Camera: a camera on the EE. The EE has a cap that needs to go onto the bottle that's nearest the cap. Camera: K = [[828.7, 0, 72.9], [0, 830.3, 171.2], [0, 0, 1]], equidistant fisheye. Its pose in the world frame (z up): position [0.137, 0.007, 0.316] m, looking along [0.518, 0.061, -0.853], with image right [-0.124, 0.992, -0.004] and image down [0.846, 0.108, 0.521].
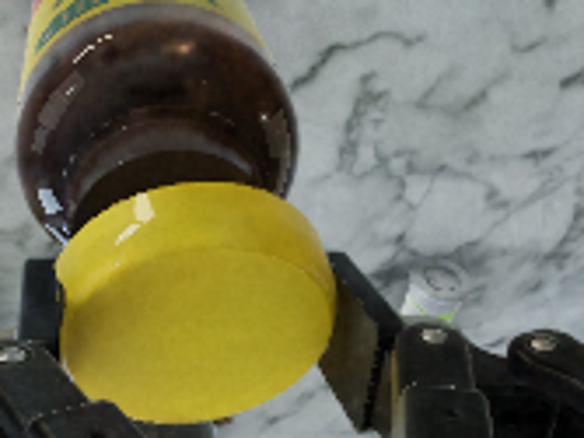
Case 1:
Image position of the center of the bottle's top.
(172, 239)
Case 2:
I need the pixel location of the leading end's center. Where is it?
(189, 289)
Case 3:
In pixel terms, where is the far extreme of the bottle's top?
(185, 316)
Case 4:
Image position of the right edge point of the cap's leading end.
(325, 264)
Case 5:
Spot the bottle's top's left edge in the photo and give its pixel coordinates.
(70, 256)
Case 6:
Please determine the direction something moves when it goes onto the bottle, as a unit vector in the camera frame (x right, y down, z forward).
[0.00, -0.52, 0.85]
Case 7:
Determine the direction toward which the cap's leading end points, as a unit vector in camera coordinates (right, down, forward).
[-0.03, -0.62, 0.78]
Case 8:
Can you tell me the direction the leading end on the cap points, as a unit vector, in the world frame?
[-0.12, -0.05, -0.99]
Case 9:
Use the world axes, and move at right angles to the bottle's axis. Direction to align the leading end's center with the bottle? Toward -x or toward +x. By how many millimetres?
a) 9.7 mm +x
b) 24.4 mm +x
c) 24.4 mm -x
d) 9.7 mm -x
a
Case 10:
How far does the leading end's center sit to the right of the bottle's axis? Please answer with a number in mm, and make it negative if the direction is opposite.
1.9
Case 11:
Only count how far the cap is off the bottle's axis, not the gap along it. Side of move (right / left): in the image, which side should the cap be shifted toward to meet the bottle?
Left
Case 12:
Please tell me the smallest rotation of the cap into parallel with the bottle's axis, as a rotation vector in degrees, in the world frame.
[3, -7, 0]
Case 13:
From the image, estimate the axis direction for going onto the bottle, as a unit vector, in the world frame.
[0.00, 0.00, -1.00]
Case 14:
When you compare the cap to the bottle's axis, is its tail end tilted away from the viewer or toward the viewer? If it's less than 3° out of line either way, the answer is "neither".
away
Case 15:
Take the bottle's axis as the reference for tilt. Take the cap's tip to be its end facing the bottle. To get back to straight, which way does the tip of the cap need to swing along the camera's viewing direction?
Away from the camera
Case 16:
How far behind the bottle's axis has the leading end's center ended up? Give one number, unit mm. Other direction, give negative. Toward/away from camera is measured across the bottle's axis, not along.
-9.6
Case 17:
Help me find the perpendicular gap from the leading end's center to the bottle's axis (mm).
9.7 mm
